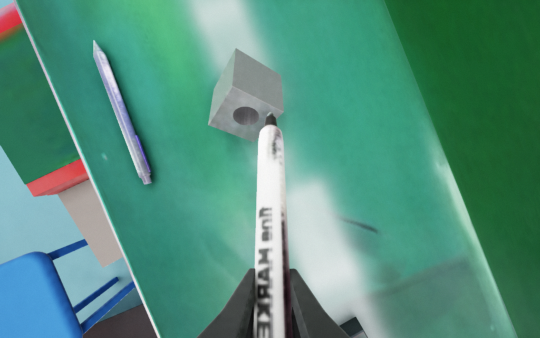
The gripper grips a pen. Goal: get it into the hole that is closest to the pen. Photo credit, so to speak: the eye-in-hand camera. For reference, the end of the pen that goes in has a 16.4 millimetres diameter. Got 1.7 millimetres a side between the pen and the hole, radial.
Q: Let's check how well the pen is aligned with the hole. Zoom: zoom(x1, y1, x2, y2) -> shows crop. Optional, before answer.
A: zoom(200, 70, 330, 200)
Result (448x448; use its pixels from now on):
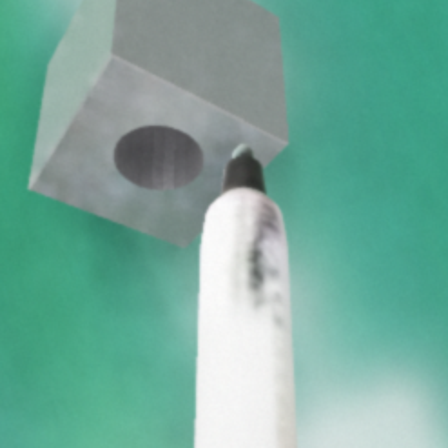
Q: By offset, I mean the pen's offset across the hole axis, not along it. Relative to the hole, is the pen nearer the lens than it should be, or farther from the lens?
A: Nearer
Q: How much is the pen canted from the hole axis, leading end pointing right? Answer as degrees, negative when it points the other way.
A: 1
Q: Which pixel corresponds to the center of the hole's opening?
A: (158, 159)
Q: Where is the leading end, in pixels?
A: (243, 147)
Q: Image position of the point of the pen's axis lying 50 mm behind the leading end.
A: (245, 358)
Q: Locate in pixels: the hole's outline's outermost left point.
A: (113, 158)
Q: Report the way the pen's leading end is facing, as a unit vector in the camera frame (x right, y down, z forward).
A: [-0.01, -0.86, 0.51]
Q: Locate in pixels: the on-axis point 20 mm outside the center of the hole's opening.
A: (155, 232)
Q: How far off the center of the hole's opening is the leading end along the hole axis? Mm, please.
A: 4.2 mm
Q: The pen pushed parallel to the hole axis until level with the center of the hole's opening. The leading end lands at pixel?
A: (242, 132)
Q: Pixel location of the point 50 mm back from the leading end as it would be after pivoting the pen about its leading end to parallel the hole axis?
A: (250, 360)
